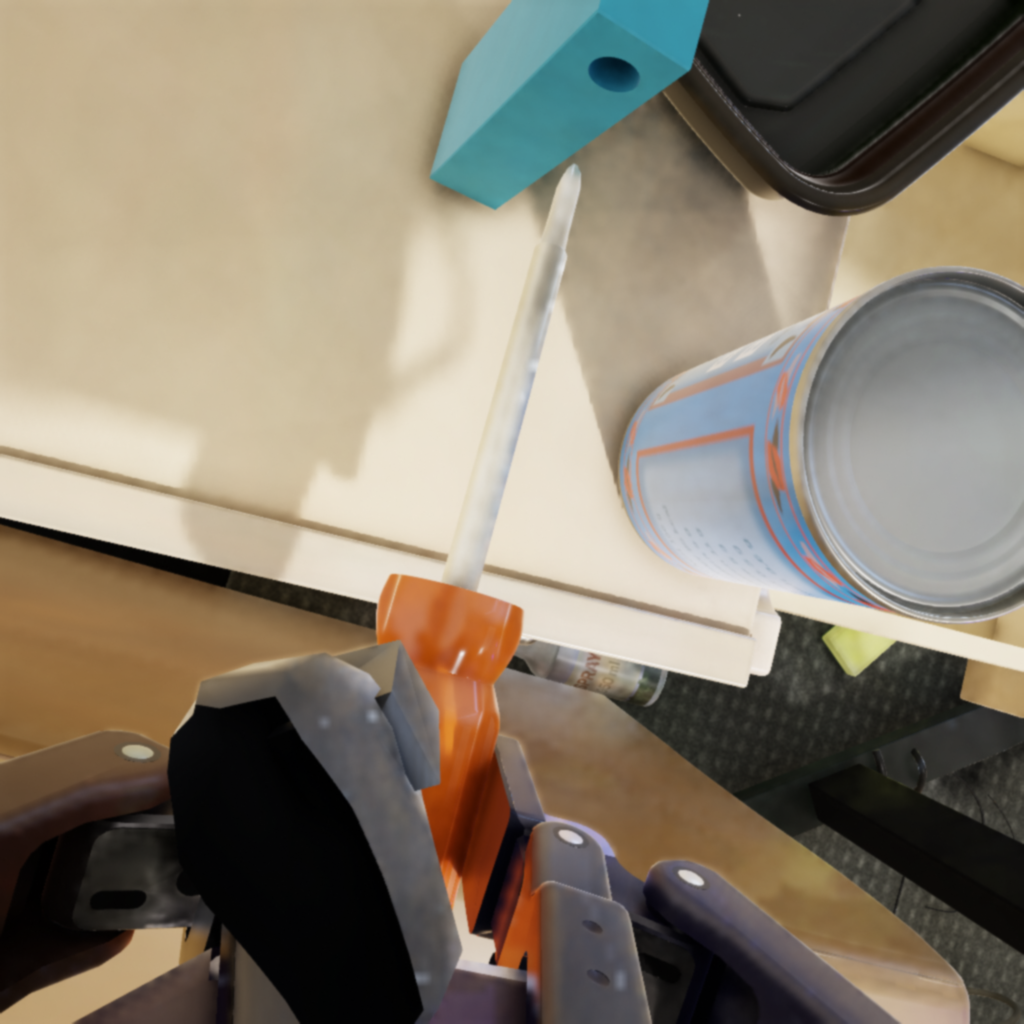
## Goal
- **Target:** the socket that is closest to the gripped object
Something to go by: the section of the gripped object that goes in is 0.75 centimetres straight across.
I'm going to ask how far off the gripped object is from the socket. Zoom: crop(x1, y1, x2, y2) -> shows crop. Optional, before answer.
crop(440, 30, 790, 380)
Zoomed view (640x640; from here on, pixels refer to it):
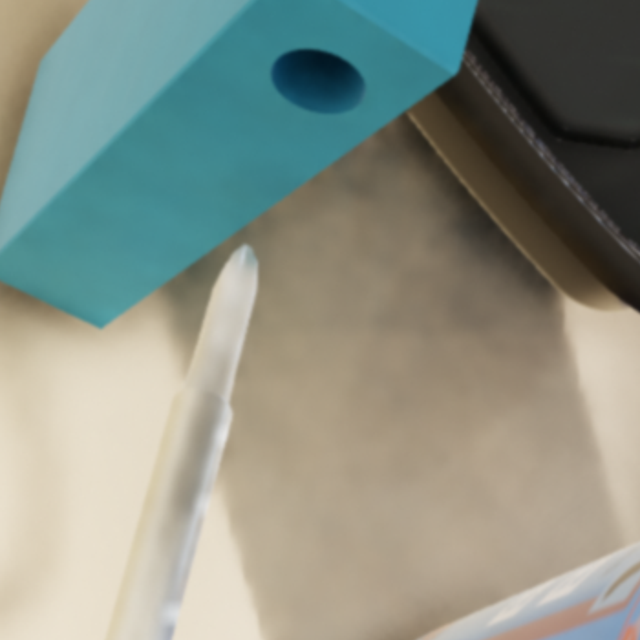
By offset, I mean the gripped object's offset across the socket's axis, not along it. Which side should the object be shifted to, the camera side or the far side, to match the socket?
The camera side, 3.1 mm.
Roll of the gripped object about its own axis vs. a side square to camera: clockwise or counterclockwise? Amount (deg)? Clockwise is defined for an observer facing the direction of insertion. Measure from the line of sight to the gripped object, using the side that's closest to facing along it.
11 deg clockwise
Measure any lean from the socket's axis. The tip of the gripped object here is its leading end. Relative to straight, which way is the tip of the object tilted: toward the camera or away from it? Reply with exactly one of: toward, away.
away
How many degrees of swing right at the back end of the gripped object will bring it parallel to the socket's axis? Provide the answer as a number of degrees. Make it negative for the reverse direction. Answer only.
0
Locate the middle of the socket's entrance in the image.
[318, 82]
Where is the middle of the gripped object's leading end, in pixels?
[246, 247]
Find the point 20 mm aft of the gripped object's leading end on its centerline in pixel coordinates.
[207, 390]
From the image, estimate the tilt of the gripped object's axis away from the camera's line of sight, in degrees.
55
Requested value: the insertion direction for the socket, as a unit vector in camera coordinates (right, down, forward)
[0.26, -0.96, 0.06]
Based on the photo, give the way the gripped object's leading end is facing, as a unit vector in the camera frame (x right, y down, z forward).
[0.25, -0.95, 0.20]
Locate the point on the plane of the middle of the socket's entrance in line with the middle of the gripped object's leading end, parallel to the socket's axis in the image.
[289, 90]
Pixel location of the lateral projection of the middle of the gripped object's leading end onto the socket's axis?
[274, 241]
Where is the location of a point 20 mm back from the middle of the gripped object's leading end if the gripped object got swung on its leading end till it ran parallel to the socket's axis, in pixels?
[204, 400]
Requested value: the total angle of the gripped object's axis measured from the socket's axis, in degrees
8
